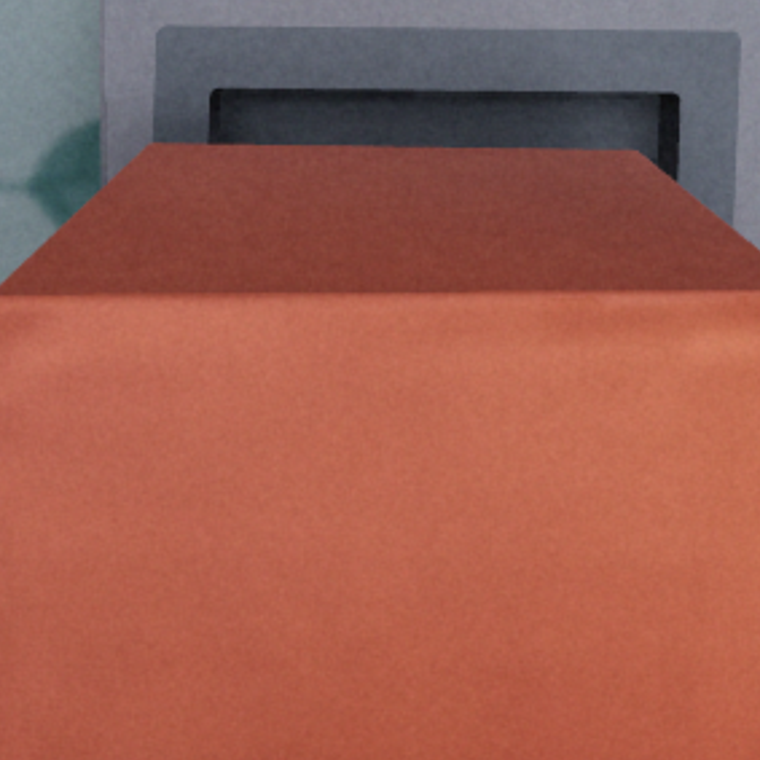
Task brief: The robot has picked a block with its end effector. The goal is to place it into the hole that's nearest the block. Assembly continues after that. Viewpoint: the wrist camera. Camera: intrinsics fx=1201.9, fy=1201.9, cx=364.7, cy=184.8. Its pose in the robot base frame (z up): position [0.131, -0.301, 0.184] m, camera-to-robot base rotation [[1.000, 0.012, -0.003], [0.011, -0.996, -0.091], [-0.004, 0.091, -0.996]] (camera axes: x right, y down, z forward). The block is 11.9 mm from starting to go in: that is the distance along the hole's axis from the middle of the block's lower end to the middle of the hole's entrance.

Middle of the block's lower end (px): (378, 402)
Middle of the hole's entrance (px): (431, 346)
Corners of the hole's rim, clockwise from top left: (193, 87), (680, 92), (663, 595), (194, 589)
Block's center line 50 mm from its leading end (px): (379, 602)
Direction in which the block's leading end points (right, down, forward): [0.01, -0.21, 0.98]
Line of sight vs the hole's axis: 13°
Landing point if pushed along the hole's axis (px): (378, 381)
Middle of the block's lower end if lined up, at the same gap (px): (435, 365)

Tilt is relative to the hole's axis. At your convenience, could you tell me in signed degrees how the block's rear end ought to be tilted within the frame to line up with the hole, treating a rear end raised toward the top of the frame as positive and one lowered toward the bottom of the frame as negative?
+7°

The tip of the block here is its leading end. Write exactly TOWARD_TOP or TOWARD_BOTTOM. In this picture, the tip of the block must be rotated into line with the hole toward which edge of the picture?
TOWARD_BOTTOM

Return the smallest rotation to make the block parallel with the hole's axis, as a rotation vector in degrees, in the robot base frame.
[-7, 0, 0]

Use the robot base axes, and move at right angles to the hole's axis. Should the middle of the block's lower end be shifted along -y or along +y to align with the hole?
+y

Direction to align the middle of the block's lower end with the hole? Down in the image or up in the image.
Up

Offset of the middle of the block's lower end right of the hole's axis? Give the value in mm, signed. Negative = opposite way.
-8

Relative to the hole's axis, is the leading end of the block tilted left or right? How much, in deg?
0°

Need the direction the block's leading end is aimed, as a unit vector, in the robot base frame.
[0.00, 0.12, -0.99]

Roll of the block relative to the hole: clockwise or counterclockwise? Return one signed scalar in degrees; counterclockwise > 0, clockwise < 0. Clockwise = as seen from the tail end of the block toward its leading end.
0

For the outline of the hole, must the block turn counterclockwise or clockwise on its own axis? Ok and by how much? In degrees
0°
